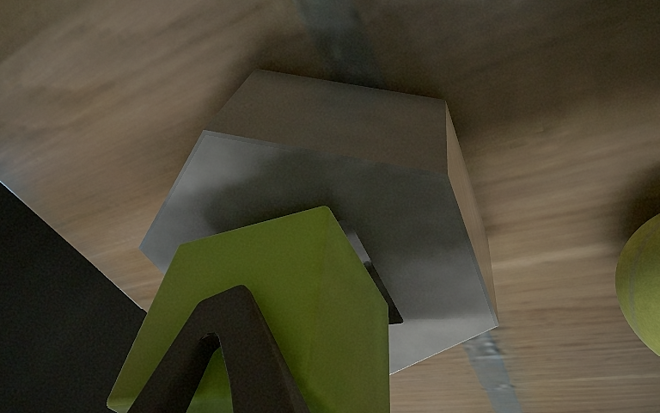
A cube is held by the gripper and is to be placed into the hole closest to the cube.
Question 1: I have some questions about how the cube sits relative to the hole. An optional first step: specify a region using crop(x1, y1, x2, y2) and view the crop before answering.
crop(90, 0, 460, 370)
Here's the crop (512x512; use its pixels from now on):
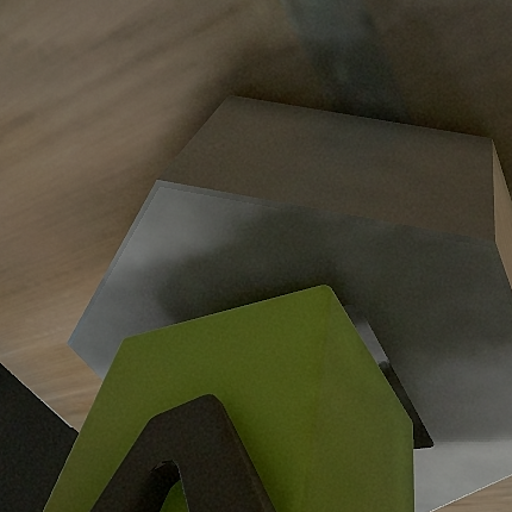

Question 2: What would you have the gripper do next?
Tilt the cube's back end 7° to the left, pivoting on its leading end. Move the cube 9.1 mm to the right and 12.3 mm further from the camera. Then push it straight in.

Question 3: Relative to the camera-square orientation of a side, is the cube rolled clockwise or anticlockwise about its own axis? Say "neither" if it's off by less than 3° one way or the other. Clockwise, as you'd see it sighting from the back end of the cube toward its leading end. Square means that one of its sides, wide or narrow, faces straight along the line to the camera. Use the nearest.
Anticlockwise

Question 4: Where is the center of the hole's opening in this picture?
[305, 396]

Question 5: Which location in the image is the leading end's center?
[275, 380]

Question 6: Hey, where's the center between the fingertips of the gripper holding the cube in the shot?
[259, 480]

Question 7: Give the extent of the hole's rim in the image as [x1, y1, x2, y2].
[169, 303, 436, 462]

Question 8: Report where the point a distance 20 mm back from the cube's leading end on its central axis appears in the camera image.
[261, 450]

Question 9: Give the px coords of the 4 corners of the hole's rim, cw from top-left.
[169, 343], [357, 303], [436, 447], [268, 462]

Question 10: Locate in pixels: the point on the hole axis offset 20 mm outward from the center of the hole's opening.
[287, 457]

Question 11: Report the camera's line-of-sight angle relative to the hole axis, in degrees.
53°

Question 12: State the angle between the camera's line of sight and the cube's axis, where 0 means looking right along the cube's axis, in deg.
55°

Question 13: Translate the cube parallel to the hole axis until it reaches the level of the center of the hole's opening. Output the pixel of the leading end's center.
[282, 360]
